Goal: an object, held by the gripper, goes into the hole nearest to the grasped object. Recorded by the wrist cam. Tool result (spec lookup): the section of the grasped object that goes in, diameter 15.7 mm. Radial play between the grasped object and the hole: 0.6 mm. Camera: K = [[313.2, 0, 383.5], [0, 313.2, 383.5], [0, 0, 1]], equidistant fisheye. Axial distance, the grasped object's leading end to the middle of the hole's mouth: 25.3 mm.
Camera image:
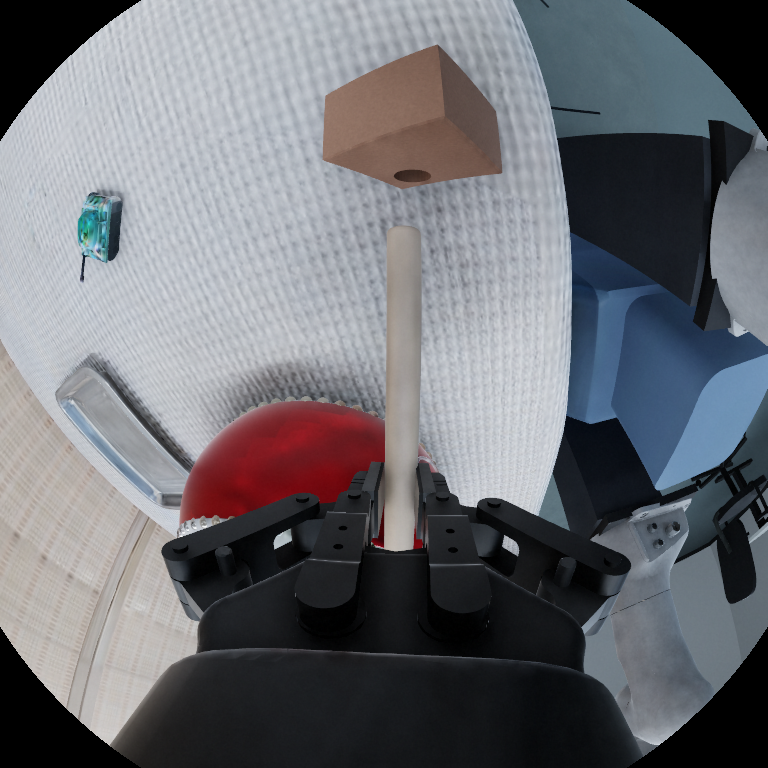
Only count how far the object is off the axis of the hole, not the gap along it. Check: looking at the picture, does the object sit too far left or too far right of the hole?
Too far left

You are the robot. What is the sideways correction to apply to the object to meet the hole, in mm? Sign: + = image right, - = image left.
+4.4 mm

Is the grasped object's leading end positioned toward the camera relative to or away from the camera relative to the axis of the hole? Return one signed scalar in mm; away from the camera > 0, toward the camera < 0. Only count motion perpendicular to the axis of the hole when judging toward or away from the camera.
3.7

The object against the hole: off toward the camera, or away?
away

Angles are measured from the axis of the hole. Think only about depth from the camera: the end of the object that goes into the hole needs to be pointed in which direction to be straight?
Toward the camera

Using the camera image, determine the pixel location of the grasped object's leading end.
(403, 229)

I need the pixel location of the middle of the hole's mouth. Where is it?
(412, 176)

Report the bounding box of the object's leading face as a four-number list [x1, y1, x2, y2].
[387, 223, 420, 234]

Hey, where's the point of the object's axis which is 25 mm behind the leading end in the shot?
(404, 281)

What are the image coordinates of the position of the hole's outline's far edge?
(412, 182)

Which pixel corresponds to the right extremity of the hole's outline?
(431, 176)

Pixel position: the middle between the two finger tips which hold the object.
(399, 486)

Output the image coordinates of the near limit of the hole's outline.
(412, 169)

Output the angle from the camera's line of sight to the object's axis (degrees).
70°

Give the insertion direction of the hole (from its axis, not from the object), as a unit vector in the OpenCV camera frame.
[-0.01, -0.96, -0.29]

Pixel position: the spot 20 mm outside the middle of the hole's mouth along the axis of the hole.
(413, 216)

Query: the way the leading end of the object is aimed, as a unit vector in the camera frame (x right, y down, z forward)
[0.00, -0.99, -0.14]

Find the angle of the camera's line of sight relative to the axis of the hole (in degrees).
69°

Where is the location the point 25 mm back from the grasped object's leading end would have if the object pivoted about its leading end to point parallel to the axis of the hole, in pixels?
(404, 282)

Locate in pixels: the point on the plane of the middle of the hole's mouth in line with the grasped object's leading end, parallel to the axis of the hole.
(402, 179)

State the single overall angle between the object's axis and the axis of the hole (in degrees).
8°
